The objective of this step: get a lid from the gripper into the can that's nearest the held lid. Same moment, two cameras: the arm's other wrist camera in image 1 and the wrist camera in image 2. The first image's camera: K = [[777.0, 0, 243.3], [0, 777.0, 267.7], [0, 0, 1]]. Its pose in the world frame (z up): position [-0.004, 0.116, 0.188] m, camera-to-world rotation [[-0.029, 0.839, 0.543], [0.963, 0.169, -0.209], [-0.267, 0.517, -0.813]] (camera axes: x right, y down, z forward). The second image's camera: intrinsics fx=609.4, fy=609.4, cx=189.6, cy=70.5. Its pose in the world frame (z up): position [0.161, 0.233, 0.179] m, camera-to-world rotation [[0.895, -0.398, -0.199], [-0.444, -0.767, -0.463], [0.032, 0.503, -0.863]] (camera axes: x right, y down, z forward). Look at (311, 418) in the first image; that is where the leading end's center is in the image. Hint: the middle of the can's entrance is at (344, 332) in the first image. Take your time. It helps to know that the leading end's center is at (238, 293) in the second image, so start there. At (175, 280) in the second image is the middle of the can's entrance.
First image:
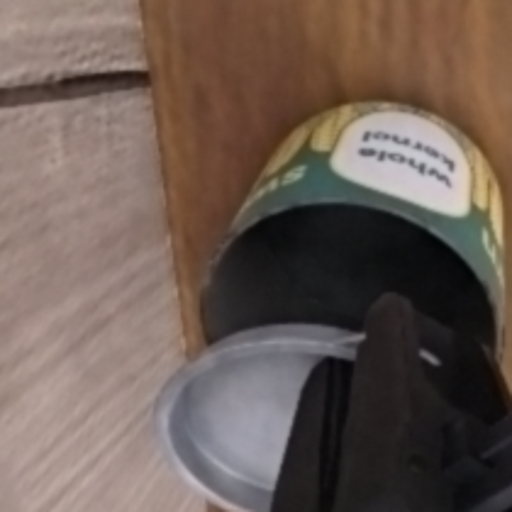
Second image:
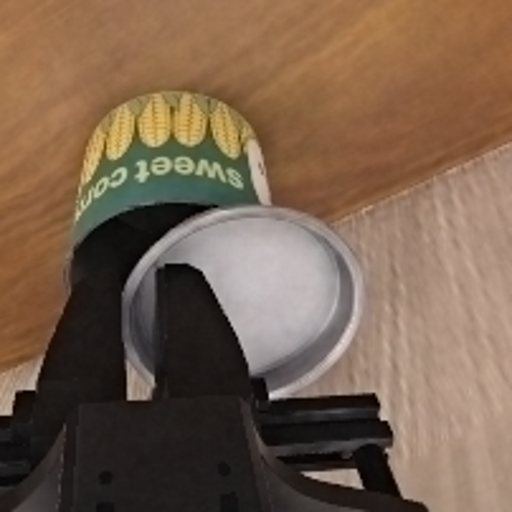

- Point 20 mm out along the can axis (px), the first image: (327, 393)
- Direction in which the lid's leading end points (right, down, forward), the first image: [0.16, -0.66, 0.74]
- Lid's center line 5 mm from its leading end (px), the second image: (242, 306)
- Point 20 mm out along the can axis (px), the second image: (176, 339)
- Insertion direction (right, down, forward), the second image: [-0.03, -0.50, 0.86]
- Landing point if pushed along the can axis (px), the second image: (235, 267)
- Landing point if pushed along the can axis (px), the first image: (319, 391)
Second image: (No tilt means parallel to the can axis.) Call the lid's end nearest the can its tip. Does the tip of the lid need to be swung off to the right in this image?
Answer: Yes.
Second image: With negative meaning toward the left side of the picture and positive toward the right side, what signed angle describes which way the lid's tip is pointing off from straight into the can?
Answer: -6°
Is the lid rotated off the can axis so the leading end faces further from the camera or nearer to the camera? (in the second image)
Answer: Further
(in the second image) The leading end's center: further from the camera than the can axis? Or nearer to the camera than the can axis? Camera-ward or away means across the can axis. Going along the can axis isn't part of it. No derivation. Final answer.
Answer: Nearer
